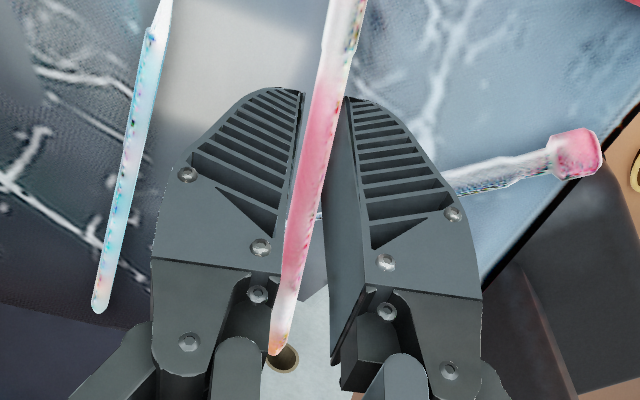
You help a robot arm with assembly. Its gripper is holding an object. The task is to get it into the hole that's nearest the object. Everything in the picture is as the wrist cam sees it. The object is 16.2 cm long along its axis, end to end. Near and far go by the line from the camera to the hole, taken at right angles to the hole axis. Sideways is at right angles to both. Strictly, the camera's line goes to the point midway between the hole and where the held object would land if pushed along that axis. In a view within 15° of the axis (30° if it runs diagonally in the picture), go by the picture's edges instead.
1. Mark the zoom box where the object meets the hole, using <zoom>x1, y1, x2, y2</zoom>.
<zoom>200, 270, 330, 400</zoom>
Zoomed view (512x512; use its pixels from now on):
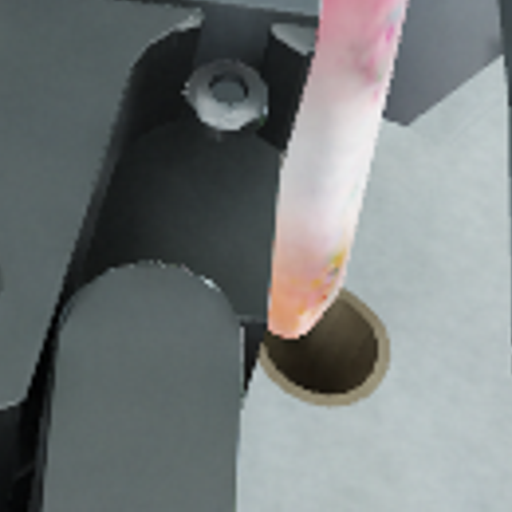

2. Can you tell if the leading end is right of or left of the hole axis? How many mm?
left, 3.2 mm

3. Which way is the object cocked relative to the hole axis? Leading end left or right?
right

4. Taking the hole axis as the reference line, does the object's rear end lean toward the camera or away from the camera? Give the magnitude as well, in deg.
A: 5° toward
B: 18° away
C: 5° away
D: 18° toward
C

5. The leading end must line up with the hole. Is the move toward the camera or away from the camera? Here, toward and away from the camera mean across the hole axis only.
away

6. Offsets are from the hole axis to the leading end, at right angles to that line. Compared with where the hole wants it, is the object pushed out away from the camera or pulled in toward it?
Pulled in

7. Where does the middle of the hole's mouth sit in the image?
(320, 340)

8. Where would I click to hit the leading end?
(287, 318)

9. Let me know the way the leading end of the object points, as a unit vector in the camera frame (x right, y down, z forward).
[-0.19, 0.85, 0.49]

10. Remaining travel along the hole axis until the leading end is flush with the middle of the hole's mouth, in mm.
4.8 mm

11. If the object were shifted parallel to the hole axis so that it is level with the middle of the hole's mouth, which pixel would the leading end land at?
(269, 351)
